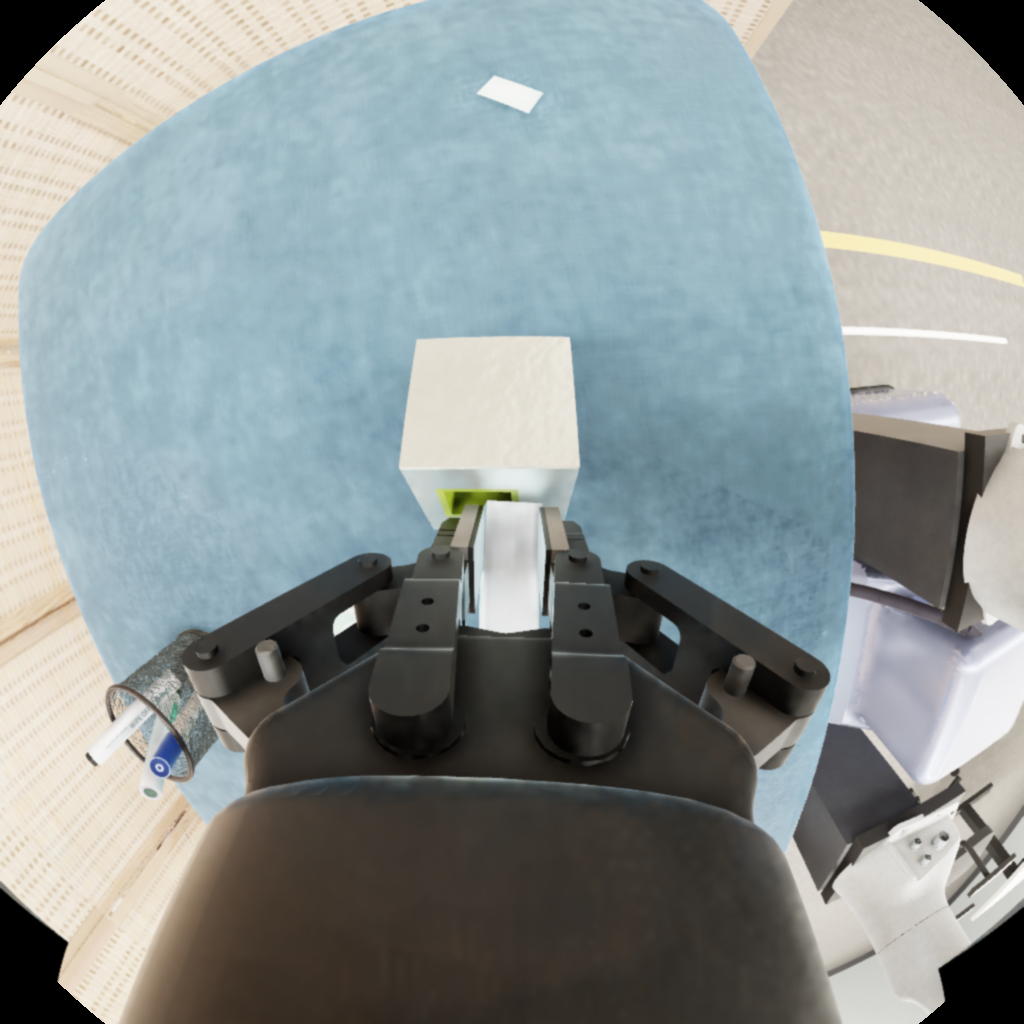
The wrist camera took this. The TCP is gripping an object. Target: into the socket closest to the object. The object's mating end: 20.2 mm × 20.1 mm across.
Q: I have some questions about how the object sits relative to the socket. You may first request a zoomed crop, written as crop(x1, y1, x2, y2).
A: crop(450, 460, 650, 660)
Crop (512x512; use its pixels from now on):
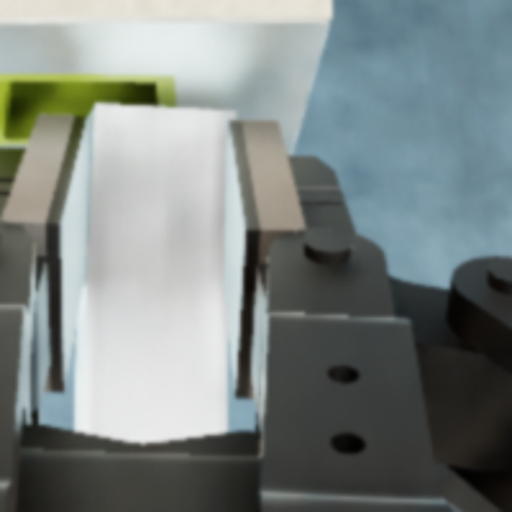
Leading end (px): (155, 122)
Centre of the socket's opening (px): (76, 112)
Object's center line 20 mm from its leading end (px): (155, 256)
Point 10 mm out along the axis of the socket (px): (74, 178)
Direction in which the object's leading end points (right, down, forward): [0.00, -0.94, 0.35]
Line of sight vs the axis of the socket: 69°
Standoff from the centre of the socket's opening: 0.07 cm
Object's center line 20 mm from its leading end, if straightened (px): (155, 256)
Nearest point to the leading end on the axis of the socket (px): (76, 117)
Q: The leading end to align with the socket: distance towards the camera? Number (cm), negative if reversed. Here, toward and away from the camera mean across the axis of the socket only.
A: 0.15
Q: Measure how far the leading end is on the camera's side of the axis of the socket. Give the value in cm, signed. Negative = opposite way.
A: -0.15
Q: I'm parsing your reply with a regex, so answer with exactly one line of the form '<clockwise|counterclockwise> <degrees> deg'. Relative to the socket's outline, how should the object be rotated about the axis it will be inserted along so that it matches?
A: counterclockwise 9 deg
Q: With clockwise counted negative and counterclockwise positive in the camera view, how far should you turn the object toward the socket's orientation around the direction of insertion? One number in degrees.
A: +9°
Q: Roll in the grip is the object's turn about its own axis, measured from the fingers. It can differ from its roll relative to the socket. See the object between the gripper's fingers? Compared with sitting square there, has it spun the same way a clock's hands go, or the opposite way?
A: It has spun the same way as a clock's hands, by 9°.
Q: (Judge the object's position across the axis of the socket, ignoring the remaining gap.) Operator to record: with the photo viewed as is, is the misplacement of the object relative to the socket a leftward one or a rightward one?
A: Rightward
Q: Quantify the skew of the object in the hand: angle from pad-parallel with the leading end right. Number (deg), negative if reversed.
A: -2
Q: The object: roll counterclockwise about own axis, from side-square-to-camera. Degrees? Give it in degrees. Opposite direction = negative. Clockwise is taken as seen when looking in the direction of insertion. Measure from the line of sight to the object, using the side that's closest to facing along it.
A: -8
